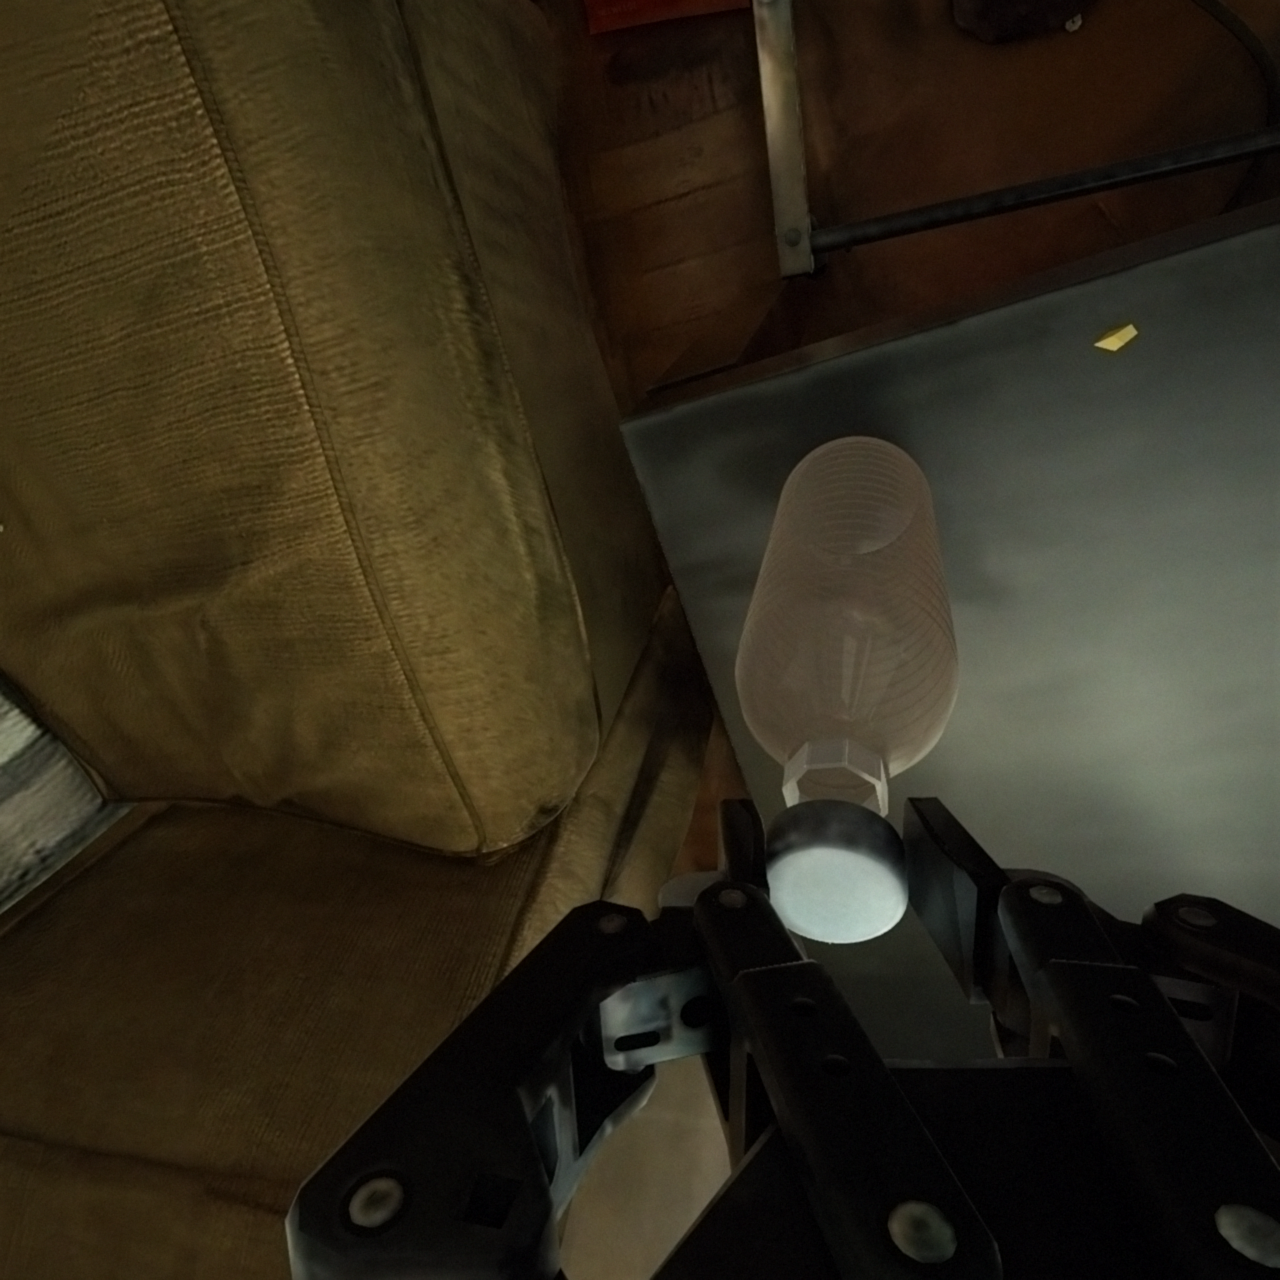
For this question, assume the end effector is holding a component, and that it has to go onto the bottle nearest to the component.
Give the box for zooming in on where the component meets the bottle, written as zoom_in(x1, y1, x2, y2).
zoom_in(710, 700, 960, 950)
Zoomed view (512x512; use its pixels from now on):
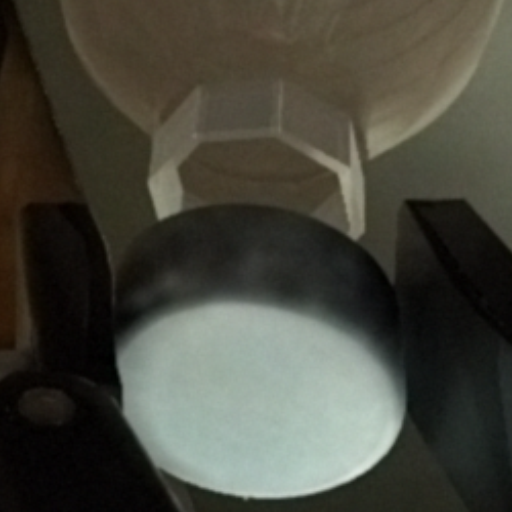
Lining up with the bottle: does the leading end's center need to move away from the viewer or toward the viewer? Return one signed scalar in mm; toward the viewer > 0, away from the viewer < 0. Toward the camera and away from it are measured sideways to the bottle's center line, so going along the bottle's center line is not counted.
-1.9
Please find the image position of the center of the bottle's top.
[254, 207]
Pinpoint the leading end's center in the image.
[249, 307]
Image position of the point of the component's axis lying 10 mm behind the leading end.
[246, 381]
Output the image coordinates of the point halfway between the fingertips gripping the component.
[241, 286]
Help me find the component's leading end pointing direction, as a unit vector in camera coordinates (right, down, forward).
[0.23, -0.51, 0.83]
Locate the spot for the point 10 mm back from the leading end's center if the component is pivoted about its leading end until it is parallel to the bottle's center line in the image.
[245, 381]
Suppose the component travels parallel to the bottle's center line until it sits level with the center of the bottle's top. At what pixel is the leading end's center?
[254, 195]
